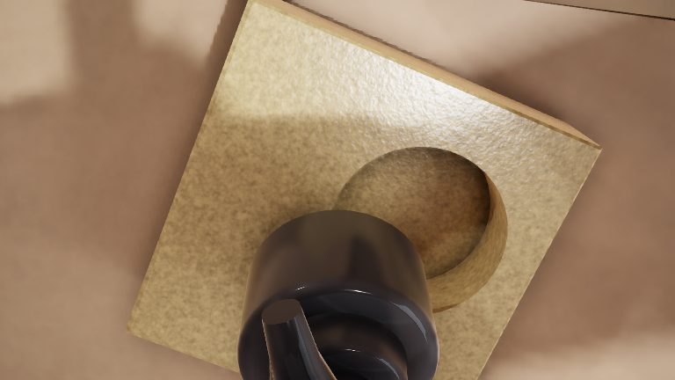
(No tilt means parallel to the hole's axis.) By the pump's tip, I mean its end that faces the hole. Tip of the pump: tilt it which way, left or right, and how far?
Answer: 2° to the left
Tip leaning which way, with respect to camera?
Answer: Toward the camera.
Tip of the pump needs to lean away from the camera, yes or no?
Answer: Yes
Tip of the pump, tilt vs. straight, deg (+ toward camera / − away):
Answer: 12°
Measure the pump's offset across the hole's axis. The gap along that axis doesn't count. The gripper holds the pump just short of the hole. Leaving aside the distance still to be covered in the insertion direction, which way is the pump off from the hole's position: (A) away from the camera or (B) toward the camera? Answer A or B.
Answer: A
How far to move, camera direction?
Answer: 1.7 mm toward the camera.
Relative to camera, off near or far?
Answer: Far
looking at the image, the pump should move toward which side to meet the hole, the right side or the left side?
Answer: the right side
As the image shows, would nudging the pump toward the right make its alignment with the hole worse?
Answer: No
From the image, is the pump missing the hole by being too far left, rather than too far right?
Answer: Yes
